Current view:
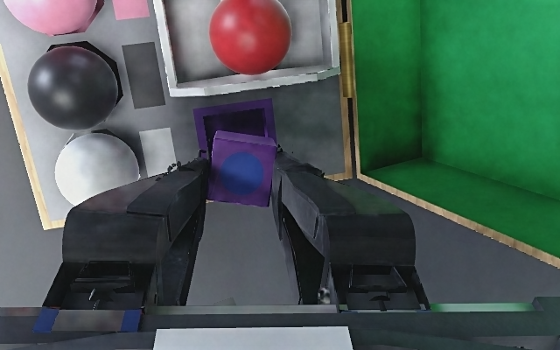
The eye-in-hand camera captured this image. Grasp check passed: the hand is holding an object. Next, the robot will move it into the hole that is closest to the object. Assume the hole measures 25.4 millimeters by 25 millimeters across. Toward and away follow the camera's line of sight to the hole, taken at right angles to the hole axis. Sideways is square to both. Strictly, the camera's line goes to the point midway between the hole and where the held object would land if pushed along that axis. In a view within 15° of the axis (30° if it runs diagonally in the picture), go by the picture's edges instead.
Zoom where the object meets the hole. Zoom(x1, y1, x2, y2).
zoom(160, 60, 320, 220)
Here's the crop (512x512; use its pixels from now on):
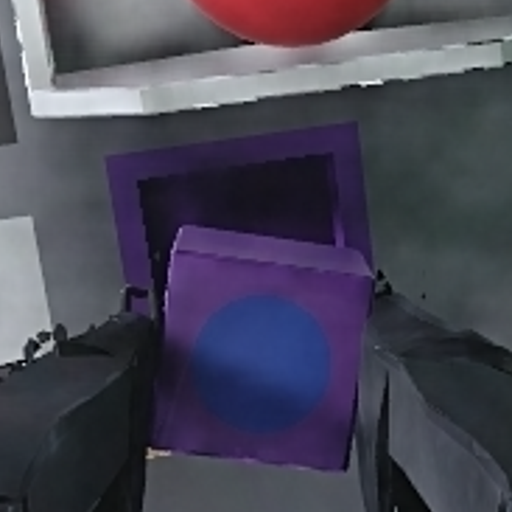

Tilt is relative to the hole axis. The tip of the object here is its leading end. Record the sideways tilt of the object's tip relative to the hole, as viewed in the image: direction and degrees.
Right, 4°

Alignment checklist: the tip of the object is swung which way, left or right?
right

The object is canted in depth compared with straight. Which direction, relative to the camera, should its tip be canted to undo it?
Toward the camera

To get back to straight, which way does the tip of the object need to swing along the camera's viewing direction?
Toward the camera

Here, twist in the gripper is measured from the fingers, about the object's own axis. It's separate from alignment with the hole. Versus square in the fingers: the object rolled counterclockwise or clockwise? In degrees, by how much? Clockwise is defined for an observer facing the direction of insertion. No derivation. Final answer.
Clockwise, 7°

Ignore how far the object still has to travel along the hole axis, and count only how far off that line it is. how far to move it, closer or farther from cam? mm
closer, 4 mm

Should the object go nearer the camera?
Yes

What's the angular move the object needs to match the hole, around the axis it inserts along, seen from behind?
15 degrees counterclockwise
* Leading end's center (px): (259, 326)
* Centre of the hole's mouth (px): (249, 262)
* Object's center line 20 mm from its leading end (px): (261, 360)

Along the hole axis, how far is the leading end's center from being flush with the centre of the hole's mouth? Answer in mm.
Hard to tell when looking along the axis: probably 10 to 31 mm. A look from the side would help.
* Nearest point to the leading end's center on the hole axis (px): (261, 288)
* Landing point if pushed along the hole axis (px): (247, 298)
